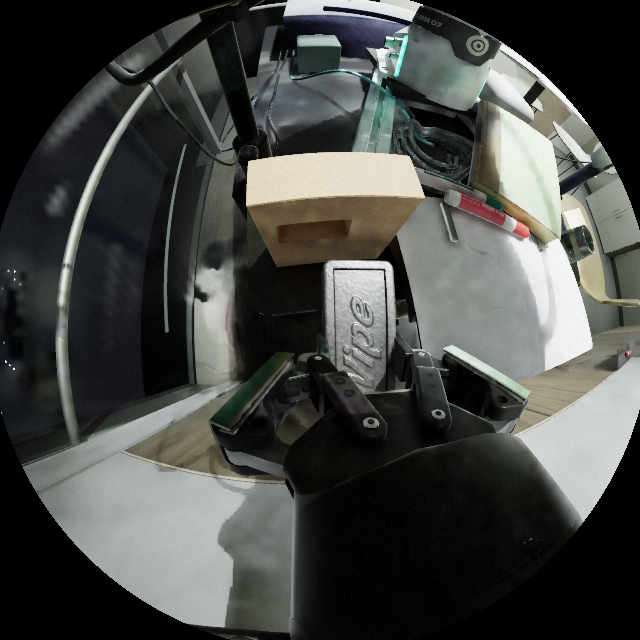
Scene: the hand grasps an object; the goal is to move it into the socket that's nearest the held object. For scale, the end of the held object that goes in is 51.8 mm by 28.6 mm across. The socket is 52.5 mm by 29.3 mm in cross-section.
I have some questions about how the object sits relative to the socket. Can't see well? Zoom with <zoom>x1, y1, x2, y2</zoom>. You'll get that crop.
<zoom>210, 150, 450, 390</zoom>
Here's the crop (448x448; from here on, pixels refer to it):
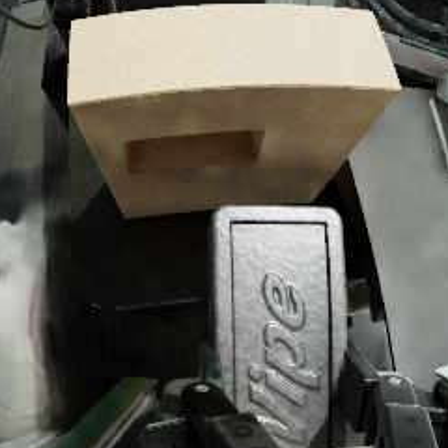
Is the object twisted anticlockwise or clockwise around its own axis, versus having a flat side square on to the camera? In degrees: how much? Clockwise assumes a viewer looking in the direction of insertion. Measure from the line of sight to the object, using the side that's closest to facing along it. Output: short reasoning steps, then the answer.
Across its leading end, its midline runs from (215, 212) to (325, 213)
Square to the camera, that would run from (215, 214) to (327, 210)
So it's rolled about 10° clockwise
So: clockwise, 10°
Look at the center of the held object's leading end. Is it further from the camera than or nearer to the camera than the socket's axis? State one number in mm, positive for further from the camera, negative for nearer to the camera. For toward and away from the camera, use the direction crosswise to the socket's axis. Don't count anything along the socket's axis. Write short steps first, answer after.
Leading end at (271, 212), socket at (193, 152)
Gap along the axis ≈ 21.3 mm
Pushed straight in, it lands at (263, 164)
Its miss has a component of 21.3 px further from the camera
Scale that way ≈ 1.04 px/mm
Offset = 21.3 / 1.04 = 20.5 mm
So: +20.5
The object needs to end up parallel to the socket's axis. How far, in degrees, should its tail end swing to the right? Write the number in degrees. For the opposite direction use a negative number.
+5
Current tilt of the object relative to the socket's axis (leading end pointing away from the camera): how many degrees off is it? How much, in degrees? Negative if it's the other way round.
-1
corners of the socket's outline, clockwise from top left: (117, 142), (267, 129), (256, 163), (129, 174)
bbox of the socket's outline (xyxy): [117, 129, 267, 174]
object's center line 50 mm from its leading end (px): (275, 335)
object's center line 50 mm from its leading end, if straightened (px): (287, 335)
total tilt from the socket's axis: 5°
